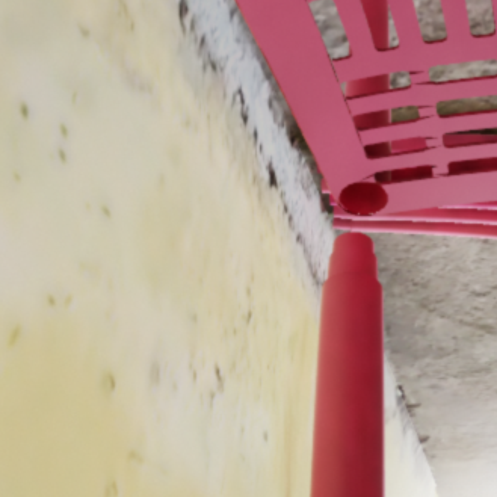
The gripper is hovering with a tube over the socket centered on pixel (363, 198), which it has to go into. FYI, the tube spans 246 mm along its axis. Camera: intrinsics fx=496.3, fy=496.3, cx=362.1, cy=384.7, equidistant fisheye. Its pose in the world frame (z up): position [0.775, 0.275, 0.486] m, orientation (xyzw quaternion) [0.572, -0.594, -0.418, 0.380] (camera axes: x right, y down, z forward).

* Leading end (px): [353, 246]
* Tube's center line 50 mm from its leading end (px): [350, 345]
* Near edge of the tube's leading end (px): [353, 231]
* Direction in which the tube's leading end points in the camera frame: [0.01, -0.90, 0.44]
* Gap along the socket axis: 1.98 cm
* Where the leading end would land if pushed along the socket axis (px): [355, 211]
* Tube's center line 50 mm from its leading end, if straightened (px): [348, 350]
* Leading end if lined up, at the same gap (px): [362, 232]
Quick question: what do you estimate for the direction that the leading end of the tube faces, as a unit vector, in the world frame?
[-0.09, 0.02, -1.00]
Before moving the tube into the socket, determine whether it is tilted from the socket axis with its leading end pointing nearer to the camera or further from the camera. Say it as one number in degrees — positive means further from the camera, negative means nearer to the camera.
5.2
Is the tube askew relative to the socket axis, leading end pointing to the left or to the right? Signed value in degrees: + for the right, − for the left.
-0.8
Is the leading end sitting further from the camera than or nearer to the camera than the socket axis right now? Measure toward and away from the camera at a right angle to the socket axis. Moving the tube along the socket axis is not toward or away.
Further
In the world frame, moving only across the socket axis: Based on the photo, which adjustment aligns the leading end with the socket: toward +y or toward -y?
-y
